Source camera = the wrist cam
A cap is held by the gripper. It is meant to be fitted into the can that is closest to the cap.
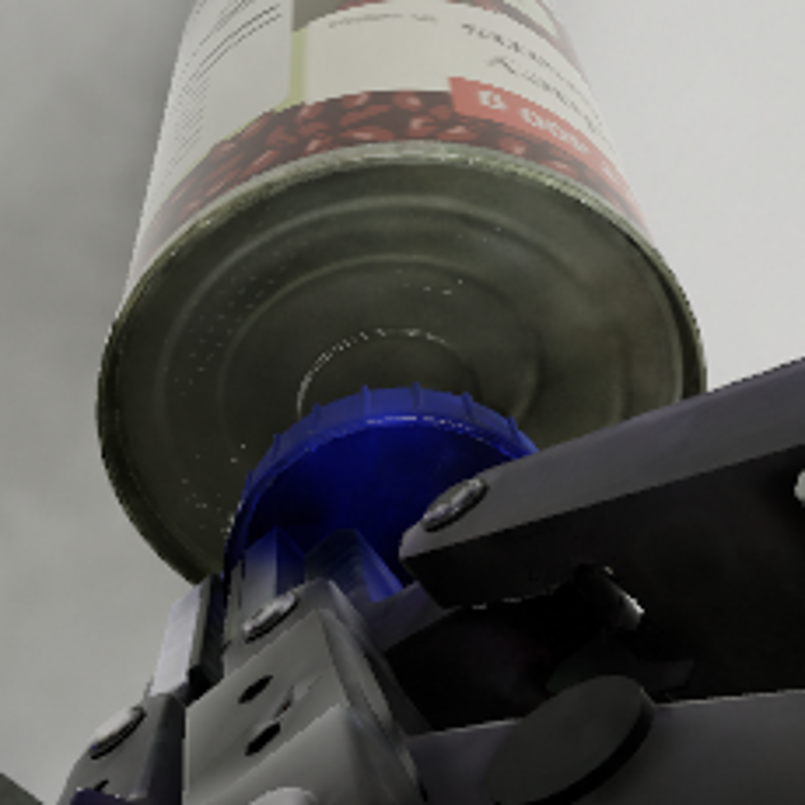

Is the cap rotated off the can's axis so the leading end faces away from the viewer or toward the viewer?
away
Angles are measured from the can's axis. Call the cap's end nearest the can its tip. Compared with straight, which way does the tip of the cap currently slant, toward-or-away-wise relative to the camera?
Away from the camera
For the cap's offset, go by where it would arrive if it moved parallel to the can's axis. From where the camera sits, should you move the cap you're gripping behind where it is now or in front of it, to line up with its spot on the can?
In front
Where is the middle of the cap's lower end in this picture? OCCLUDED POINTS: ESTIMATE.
(399, 537)
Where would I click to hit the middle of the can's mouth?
(393, 433)
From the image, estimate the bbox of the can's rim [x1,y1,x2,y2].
[103, 160, 700, 639]
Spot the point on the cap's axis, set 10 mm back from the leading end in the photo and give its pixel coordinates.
(402, 577)
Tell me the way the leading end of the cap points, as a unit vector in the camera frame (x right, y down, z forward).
[0.11, -0.42, 0.90]
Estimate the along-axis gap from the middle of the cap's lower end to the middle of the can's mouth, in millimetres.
15.3
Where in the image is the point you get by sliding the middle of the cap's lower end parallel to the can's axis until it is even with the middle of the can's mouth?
(393, 458)
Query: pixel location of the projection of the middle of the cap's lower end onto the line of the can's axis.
(399, 511)
